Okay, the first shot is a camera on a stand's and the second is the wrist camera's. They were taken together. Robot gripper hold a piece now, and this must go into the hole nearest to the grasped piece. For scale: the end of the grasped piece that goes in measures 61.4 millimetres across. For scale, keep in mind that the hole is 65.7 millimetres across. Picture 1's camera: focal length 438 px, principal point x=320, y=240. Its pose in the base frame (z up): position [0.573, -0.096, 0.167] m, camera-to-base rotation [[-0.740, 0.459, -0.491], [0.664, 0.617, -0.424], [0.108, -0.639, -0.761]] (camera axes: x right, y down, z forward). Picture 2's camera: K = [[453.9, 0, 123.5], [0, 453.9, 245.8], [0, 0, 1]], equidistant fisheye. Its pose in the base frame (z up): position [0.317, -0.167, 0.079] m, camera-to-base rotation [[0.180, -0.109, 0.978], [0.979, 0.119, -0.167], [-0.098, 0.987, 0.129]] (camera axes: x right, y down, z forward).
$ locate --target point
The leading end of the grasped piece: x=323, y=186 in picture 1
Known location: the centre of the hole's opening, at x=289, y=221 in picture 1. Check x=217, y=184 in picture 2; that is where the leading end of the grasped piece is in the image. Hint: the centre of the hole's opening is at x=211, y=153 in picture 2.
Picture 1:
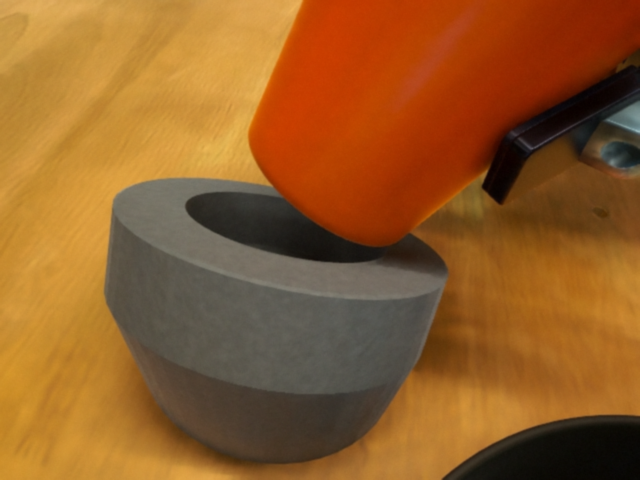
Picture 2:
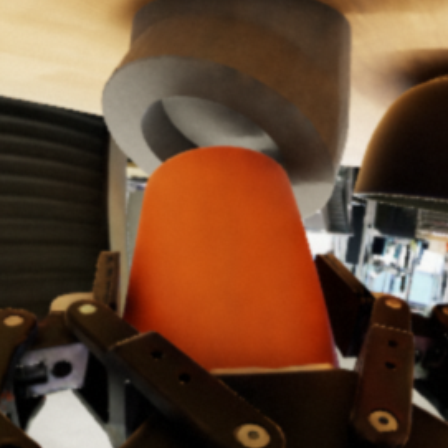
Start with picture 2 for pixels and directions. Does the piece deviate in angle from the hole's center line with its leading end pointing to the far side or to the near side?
Far side
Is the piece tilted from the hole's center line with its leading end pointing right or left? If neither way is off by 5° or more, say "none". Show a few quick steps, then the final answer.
Leading end at x=217, y=184
50 mm back along its center line: x=224, y=306
If it were straight, that would be at x=162, y=295
The difference has a component of 58.5 px right
At about 2.81 px/mm, that's 58.5 / 2.81 = 20.8 mm
Its rear end leans asin(20.8 / 50) = 25° that way, so its leading end points left
So: Left
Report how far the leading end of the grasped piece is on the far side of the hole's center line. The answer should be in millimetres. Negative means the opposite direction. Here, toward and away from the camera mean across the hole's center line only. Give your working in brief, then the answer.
Picture 2: leading end at x=217, y=184, hole at x=211, y=153
Picture 1: leading end at x=323, y=186, hole at x=289, y=221
Let g be the gap along the axis, d the offset away from picture 2's camera, and s the offset to the right in picture 2
s ≈ 7.5 mm
In picture 2 it looks 10.0 mm out along the axis: 0.84 g + 0.54 d - 0.01 s = 10.0
In picture 1 it looks 13.1 mm out along the axis: 0.96 g - 0.18 d - 0.2 s = 13.1
Solving: g = 14.5 mm, d = -3.9 mm
So: -3.9
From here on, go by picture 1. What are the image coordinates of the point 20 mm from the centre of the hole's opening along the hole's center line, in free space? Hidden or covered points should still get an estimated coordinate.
x=303, y=161
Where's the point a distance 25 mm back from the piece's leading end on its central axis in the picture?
x=373, y=121
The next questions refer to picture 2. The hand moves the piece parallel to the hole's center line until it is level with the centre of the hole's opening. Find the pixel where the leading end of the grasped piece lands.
x=229, y=156
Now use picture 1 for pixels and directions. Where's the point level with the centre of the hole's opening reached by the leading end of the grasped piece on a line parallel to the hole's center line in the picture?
x=312, y=229
